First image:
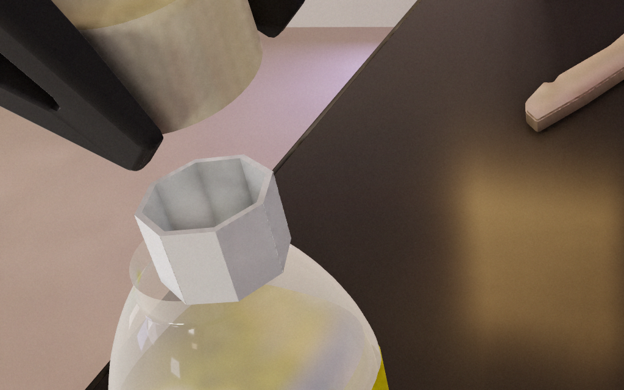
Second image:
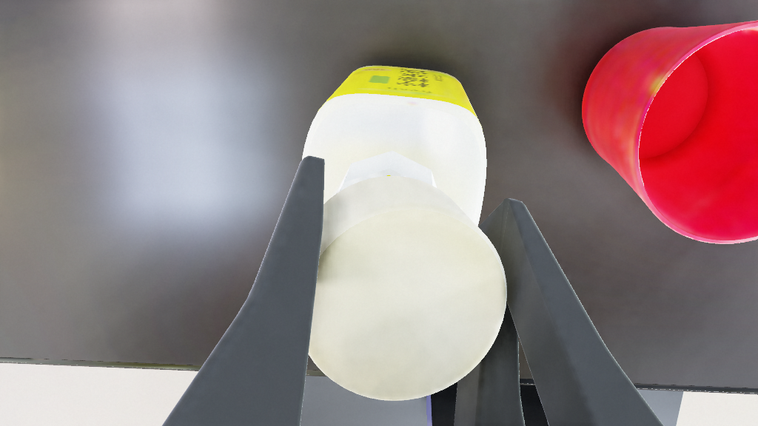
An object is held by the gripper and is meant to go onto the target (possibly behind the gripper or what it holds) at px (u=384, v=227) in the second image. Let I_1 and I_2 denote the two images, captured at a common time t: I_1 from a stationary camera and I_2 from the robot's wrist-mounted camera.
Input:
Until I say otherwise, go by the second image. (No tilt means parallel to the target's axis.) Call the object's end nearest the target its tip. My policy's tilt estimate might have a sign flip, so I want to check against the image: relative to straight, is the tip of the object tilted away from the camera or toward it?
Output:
The tip is tilted away from the camera.

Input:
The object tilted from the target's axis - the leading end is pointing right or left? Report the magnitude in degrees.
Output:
10° left

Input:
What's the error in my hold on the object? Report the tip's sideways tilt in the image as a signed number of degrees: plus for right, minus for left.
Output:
-10°

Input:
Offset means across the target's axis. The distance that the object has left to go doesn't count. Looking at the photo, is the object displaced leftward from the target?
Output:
No

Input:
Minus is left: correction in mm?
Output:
-1.5 mm

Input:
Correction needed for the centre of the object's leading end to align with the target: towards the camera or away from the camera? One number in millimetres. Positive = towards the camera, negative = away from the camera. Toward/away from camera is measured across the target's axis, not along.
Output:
-3.4

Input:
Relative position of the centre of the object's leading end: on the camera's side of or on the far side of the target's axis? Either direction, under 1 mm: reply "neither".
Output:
Camera's side

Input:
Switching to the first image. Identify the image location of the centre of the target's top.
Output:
(204, 192)

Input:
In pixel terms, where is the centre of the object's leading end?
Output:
(170, 71)

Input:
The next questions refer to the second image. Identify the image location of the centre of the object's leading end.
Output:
(387, 263)

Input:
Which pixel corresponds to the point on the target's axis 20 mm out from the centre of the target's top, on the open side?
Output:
(379, 262)

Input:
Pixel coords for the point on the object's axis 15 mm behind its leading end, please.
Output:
(400, 295)

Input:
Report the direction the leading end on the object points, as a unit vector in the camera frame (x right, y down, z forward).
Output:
[-0.13, -0.27, 0.95]

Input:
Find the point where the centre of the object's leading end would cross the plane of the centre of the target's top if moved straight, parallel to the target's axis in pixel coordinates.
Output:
(392, 214)

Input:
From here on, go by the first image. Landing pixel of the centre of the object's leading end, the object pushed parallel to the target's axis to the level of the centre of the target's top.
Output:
(213, 199)

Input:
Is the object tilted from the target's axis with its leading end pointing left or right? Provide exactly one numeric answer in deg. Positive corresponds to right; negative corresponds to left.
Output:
+5

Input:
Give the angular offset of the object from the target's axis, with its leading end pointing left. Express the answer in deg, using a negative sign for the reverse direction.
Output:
-5
